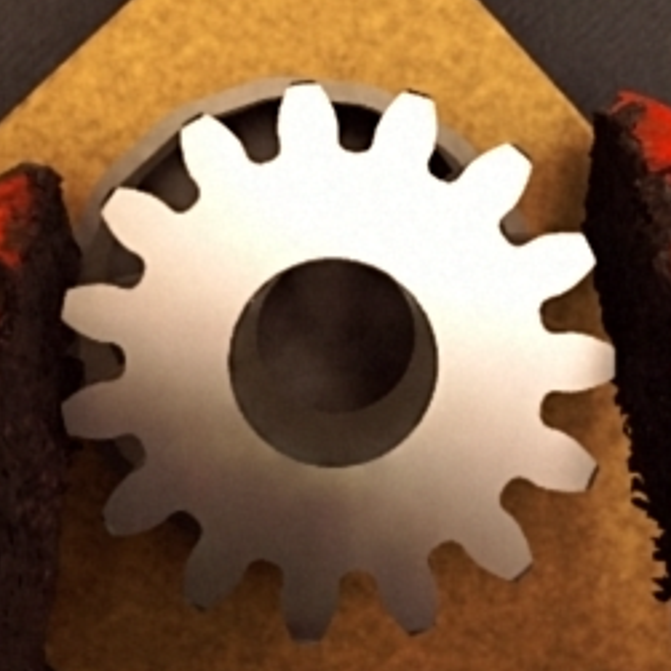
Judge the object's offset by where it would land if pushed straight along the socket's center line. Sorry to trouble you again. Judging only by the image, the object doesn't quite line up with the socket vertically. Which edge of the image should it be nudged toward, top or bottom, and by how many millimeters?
Top, 0.8 mm
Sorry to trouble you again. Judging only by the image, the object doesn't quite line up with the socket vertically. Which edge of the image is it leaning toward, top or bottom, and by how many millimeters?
Bottom, 0.8 mm
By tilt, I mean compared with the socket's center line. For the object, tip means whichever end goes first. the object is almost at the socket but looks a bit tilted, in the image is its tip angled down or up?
its tip is angled down.
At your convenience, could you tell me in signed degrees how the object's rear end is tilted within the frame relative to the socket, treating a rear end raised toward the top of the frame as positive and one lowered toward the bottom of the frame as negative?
+5°
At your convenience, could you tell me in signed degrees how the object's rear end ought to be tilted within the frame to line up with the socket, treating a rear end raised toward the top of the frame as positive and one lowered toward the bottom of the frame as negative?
-5°
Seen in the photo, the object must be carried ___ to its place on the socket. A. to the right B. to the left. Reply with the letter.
B
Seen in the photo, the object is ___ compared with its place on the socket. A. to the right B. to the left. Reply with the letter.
A
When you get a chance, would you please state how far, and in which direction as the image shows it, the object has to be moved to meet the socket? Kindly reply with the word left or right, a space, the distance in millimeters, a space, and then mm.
left 3.5 mm
